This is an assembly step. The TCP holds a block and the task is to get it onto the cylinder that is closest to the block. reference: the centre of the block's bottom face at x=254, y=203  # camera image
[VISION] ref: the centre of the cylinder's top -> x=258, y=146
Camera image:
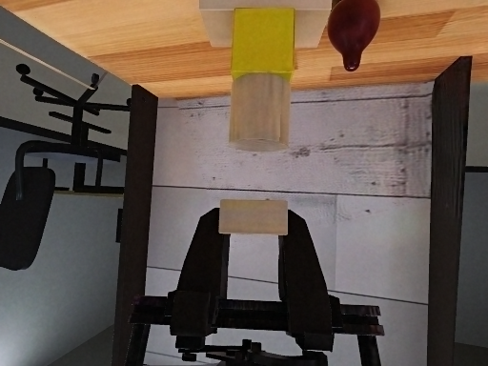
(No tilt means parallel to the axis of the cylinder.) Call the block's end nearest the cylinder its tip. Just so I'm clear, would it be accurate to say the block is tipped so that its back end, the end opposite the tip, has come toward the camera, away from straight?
Yes

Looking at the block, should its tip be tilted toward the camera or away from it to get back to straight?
toward

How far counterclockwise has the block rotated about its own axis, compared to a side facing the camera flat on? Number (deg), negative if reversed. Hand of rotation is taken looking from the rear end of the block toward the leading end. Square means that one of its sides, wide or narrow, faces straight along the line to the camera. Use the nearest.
1

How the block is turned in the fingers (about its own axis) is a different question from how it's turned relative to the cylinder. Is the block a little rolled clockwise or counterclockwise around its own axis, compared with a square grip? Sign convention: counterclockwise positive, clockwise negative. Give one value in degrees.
0

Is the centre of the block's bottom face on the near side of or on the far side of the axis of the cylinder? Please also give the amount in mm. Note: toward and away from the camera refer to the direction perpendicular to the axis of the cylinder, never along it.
Hard to tell from this view: probably between 4.0 mm to the near side and 7.0 mm to the far side. I'd look again from closer, or from another side.

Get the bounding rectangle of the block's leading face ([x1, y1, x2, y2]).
[219, 199, 287, 207]

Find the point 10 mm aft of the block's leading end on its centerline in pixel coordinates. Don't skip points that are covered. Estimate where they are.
x=254, y=224

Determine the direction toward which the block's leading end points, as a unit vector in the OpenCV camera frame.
[0.03, -0.98, 0.20]

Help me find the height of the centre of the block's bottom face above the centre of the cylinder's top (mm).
27.9 mm

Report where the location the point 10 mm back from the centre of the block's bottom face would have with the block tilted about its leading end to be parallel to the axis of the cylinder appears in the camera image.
x=253, y=224

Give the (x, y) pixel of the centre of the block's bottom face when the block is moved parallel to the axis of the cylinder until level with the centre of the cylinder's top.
x=257, y=147
